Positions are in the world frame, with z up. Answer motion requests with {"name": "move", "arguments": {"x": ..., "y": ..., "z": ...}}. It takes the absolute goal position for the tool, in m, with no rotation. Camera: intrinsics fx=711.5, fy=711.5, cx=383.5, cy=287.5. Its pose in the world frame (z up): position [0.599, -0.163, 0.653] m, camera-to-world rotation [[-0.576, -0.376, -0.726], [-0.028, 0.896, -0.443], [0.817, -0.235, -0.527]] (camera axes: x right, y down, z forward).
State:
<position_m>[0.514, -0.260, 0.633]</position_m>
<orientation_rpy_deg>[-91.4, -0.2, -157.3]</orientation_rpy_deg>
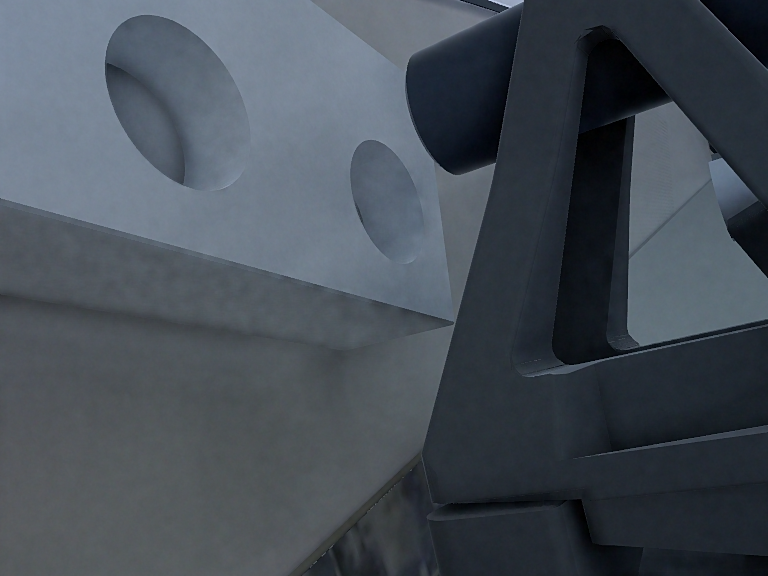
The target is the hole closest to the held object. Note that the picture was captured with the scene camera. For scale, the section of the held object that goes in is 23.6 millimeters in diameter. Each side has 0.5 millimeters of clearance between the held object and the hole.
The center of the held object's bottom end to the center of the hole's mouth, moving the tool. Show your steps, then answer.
Now at [0.514, -0.260, 0.633]
Move by [-0.004, 0.012, -0.013]
x: 0.514 - 0.004 = 0.510
y: -0.260 + 0.012 = -0.248
z: 0.633 - 0.013 = 0.620
Final answer: {"name": "move", "arguments": {"x": 0.510, "y": -0.248, "z": 0.620}}
